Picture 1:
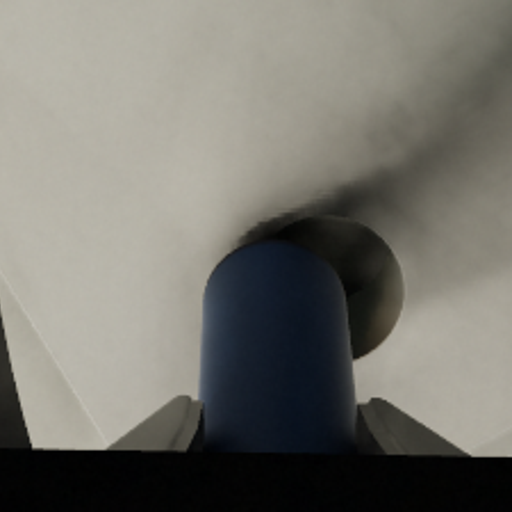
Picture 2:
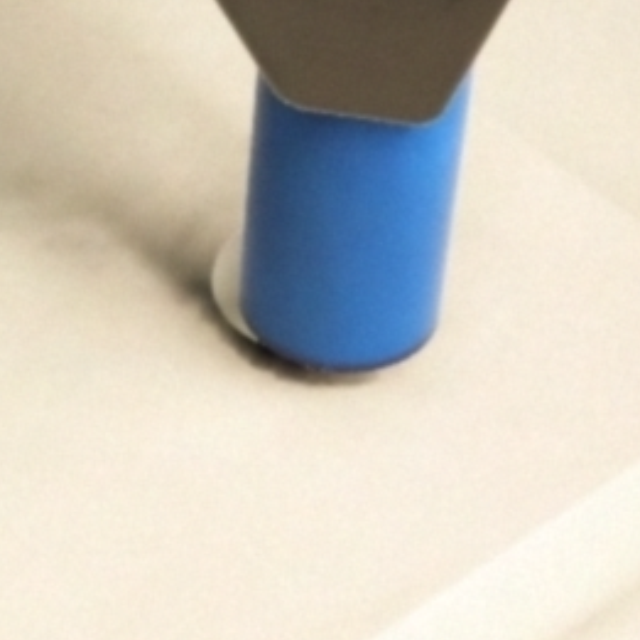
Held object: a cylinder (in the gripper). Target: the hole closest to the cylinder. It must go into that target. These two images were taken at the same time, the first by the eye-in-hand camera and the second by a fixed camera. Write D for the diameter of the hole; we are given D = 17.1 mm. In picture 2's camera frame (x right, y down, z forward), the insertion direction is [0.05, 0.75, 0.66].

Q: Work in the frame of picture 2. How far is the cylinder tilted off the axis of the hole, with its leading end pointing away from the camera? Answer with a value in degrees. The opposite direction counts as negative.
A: 0
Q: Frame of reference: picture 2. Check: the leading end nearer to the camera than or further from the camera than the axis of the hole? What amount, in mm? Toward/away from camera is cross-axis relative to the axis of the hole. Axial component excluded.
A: nearer, 5.8 mm
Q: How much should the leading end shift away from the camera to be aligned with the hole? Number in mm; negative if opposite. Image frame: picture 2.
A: 5.8
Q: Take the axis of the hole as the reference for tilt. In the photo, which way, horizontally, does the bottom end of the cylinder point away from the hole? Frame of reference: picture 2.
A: Left
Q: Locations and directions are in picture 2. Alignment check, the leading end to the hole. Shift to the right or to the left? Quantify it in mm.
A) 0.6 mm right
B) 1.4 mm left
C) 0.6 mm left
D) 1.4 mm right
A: B
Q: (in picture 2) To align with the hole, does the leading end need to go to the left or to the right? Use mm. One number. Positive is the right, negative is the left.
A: -1.4
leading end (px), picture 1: (274, 303)
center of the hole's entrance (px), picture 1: (326, 290)
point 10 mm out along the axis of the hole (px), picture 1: (331, 338)
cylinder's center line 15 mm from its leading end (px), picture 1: (276, 387)
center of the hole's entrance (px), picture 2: (320, 279)
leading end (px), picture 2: (338, 307)
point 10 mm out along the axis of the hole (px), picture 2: (322, 184)
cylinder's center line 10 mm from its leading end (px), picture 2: (349, 210)
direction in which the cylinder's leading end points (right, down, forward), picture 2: [-0.02, 0.75, 0.66]
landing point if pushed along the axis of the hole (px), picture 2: (337, 329)
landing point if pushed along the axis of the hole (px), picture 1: (273, 292)
